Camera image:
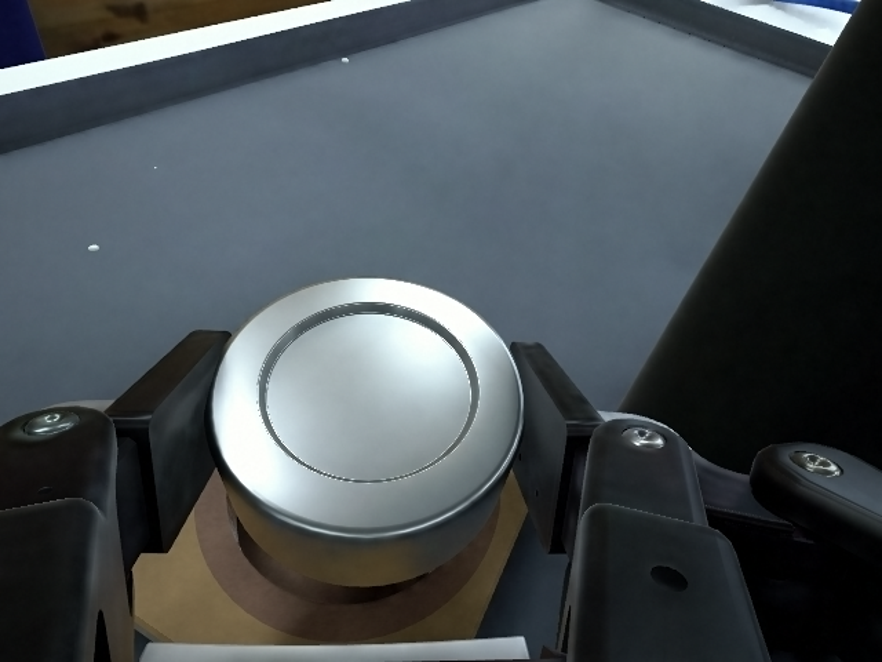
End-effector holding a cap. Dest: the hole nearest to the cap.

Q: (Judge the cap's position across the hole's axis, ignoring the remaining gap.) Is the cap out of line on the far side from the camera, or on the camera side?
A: On the camera side, 4.6 mm.

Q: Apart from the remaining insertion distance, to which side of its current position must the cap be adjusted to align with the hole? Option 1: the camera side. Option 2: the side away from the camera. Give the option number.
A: 2

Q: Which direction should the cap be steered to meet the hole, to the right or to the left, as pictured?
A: It should be steered to the left.

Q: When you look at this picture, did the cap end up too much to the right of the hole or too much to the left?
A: right

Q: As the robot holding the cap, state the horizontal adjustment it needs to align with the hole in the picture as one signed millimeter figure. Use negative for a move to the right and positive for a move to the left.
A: +3.7 mm
